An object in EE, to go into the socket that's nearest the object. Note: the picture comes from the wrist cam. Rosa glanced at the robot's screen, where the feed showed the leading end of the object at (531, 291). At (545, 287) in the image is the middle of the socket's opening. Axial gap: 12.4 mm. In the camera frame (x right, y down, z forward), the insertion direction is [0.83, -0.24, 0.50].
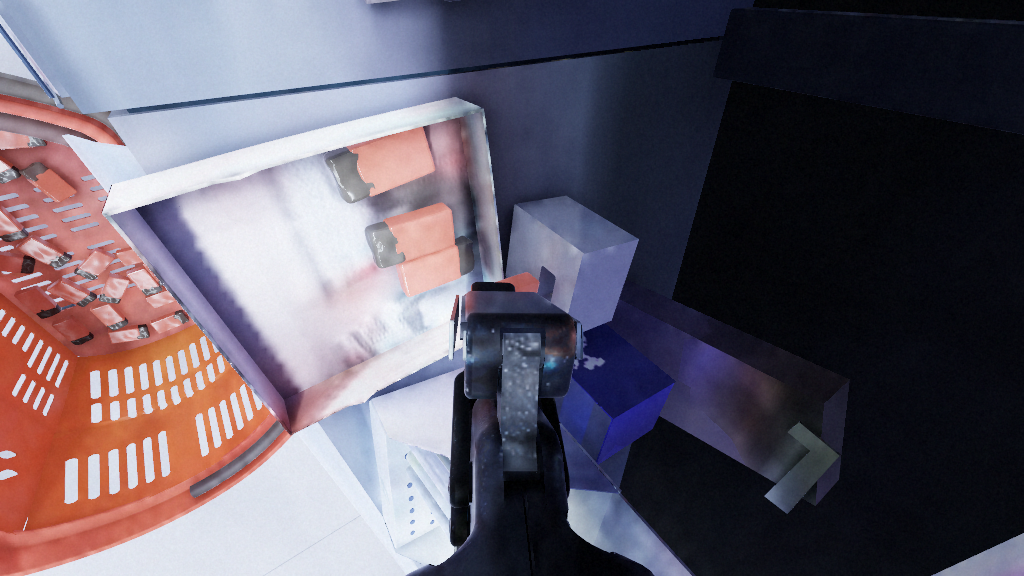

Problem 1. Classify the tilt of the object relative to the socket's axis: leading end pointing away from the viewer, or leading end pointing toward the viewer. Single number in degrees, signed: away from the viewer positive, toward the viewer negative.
3
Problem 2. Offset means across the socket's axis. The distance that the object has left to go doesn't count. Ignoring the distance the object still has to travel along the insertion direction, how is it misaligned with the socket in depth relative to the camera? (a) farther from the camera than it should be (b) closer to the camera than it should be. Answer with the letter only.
b
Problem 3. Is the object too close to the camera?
Yes.
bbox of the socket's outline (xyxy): [535, 264, 556, 310]
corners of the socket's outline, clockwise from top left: (541, 264), (556, 276), (548, 310), (535, 298)
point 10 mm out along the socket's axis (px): (531, 292)
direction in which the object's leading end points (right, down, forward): [0.79, -0.27, 0.54]
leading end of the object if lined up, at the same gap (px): (528, 293)
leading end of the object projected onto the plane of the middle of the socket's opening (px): (548, 286)
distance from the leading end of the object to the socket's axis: 3.7 mm
